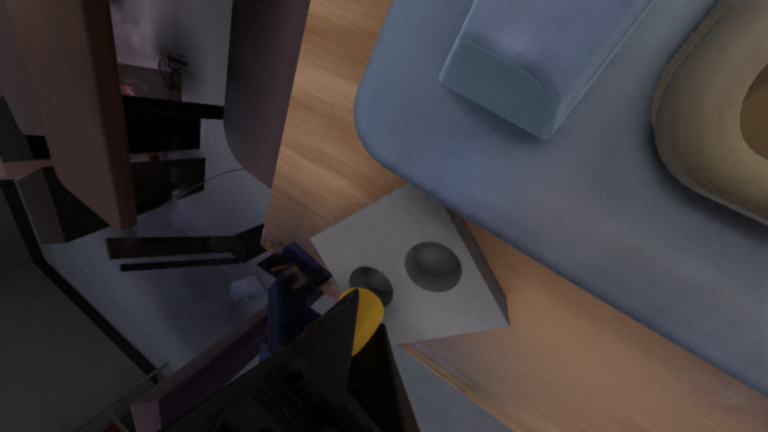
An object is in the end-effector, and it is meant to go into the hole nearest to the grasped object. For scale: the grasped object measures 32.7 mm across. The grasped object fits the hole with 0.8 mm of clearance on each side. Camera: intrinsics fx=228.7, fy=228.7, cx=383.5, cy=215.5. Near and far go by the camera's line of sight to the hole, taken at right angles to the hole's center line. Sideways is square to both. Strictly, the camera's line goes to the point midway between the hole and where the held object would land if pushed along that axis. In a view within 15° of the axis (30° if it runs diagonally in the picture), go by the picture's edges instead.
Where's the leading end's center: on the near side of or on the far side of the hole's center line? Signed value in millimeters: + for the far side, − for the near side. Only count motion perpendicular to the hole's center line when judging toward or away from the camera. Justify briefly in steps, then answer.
Leading end at (361, 306), hole at (370, 288)
Gap along the axis ≈ 7.4 mm
Pushed straight in, it lands at (366, 300)
Its miss has a component of 12.2 px to the far side
Scale that way ≈ 1.02 px/mm
Offset = 12.2 / 1.02 = 12.0 mm
Final answer: 12.0

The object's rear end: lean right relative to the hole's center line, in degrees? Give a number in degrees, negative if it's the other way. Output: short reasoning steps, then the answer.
Leading end at (361, 306)
10 mm back along its center line: (356, 317)
If it were straight, that would be at (354, 316)
The difference has a component of 2.3 px right
At about 1.53 px/mm, that's 2.3 / 1.53 = 1.5 mm
Its rear end leans asin(1.5 / 10) = 9° that way, so its leading end points left
Final answer: 9

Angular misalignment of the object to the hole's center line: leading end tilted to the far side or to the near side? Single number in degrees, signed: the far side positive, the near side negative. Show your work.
If it were straight, the object would be seen about 49° from end-on
It's seen about 44° from end-on
Its rear end leans 49 - 44 = 5° to the near side, so its leading end points to the far side
Final answer: 5
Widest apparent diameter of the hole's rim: 49 px
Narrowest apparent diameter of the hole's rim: 36 px
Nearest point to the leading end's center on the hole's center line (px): (365, 294)
